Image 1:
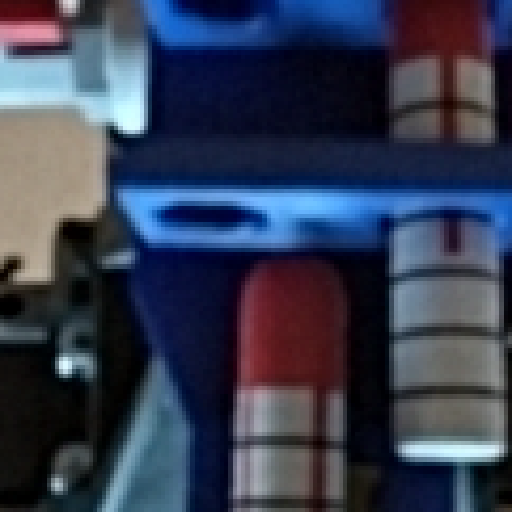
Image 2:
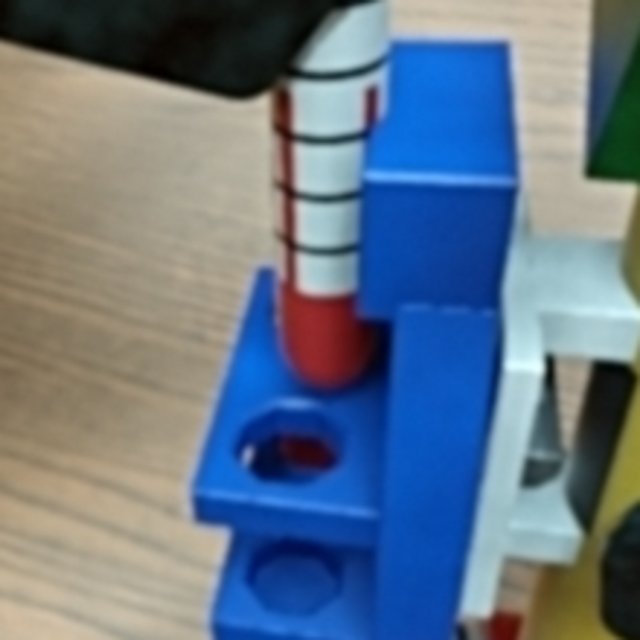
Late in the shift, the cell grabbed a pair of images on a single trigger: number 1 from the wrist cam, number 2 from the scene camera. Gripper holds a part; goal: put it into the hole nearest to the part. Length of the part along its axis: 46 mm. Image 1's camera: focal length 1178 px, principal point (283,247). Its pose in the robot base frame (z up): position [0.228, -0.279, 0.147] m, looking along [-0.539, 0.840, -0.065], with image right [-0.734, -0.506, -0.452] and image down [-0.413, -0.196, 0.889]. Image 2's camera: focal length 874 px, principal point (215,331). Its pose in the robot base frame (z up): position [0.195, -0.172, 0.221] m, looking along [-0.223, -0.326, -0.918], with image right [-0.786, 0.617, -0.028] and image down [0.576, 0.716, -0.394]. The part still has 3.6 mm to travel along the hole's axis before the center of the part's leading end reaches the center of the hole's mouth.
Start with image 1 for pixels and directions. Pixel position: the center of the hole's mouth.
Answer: (213,217)
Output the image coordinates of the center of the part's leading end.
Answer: (295,264)
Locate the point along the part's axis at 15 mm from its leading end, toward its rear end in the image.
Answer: (290,430)
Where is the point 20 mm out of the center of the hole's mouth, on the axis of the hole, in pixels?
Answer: (205,443)
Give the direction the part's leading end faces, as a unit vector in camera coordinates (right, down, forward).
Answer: [0.03, -0.97, 0.26]
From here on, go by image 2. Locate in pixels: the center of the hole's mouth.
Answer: (289,440)
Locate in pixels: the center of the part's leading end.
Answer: (327,364)
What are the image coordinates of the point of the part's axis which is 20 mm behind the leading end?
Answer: (327,185)
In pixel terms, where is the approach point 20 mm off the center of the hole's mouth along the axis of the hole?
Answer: (284,267)
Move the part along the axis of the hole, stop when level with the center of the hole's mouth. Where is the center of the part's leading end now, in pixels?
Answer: (326,391)
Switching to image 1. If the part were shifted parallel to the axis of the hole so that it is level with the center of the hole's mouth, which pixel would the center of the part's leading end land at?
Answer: (296,226)
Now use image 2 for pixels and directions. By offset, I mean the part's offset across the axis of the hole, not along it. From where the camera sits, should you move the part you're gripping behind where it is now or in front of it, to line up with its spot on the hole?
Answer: In front
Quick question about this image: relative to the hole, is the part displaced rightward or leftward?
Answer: It's displaced rightward.
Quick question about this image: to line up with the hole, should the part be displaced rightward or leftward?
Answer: It should be displaced leftward.
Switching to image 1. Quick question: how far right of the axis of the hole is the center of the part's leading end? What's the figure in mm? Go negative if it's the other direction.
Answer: 7.4
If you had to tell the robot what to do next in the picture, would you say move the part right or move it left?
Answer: I'd say move it left.
